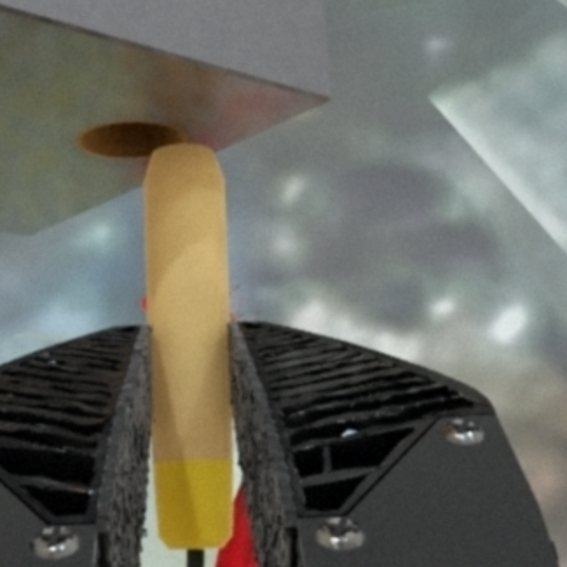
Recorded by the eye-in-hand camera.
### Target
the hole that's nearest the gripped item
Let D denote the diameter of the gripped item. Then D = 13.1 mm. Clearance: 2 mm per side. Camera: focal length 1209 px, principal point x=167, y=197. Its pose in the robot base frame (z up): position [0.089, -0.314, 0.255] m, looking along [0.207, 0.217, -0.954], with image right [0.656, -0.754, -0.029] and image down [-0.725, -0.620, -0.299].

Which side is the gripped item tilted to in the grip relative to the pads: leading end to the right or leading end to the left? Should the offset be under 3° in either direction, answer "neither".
neither
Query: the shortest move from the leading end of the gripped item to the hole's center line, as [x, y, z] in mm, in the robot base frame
[-5.8, 6.1, -2.4]
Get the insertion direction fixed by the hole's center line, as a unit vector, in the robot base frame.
[0.73, 0.69, 0.00]
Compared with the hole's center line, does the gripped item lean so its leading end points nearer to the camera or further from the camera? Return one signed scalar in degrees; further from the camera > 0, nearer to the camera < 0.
-0.5
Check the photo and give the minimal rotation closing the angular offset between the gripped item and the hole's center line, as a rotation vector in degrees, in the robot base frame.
[0, 0, 1]
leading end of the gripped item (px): x=183, y=153
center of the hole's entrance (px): x=131, y=140
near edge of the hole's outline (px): x=129, y=122
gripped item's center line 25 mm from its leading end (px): x=187, y=304
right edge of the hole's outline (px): x=183, y=138
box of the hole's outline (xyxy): [80, 122, 182, 157]
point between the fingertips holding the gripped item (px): x=190, y=351
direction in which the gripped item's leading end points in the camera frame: [-0.03, -0.96, 0.29]
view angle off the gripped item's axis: 71.0°
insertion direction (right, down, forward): [-0.04, -0.95, 0.30]
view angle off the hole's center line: 69.8°
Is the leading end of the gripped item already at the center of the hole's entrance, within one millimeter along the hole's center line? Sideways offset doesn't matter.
no
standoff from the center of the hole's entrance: 4 mm
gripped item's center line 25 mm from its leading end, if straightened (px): x=189, y=303
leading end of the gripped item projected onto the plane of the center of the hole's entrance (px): x=182, y=133
